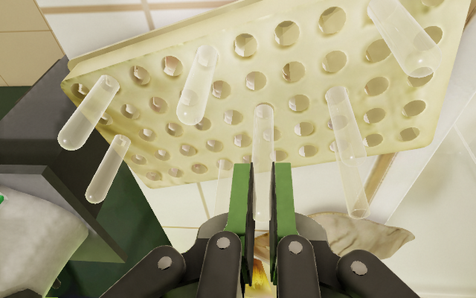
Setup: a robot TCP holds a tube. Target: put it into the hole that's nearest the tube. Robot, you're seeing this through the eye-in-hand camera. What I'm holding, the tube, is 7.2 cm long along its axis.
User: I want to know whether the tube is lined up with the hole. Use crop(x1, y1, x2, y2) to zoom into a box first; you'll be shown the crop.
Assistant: crop(210, 70, 310, 170)
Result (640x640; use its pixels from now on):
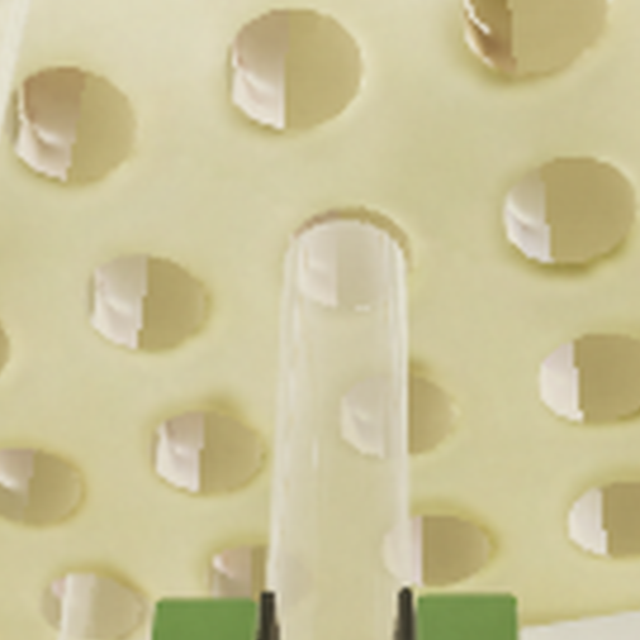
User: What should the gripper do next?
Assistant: Move the tube 1.9 mm away from the camera. Then slide it straight in.
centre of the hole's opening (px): (348, 258)
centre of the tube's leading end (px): (344, 265)
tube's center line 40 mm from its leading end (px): (338, 595)
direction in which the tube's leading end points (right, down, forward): [0.07, -0.74, 0.67]
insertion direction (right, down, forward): [0.07, -0.73, 0.68]
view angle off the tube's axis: 40°
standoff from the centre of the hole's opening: 3.4 mm
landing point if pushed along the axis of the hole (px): (344, 242)
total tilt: 0°
